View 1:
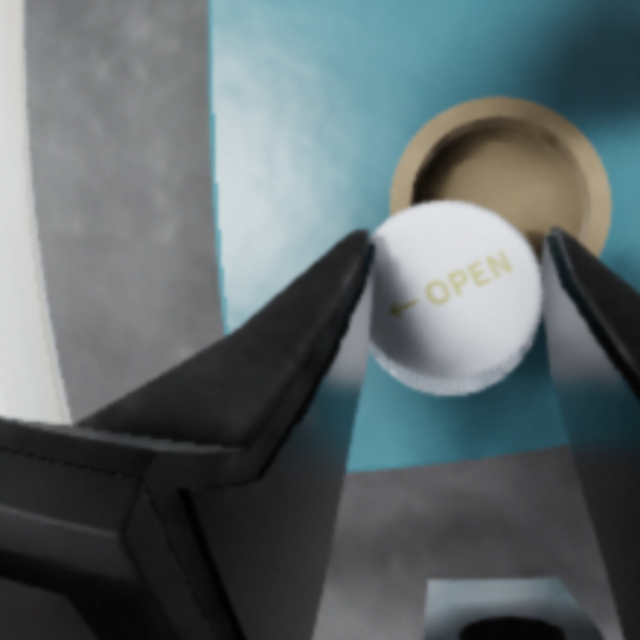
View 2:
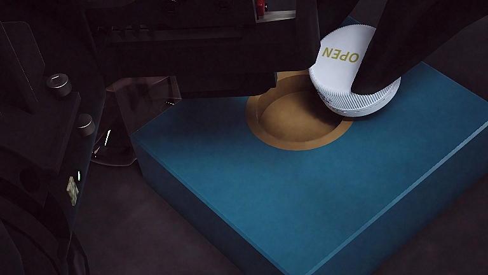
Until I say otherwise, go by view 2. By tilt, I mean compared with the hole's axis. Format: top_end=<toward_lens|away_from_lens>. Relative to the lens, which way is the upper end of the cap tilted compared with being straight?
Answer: top_end=toward_lens
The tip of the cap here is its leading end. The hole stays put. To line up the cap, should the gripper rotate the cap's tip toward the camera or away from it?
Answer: Rotate the tip 8° toward the camera.
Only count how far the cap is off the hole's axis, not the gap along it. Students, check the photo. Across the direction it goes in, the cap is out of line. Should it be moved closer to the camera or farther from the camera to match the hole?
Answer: Closer
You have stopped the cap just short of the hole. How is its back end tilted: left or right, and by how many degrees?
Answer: Left, 14°
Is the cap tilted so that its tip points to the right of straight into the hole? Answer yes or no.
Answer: yes
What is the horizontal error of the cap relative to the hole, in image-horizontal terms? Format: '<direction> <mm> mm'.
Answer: right 22.2 mm
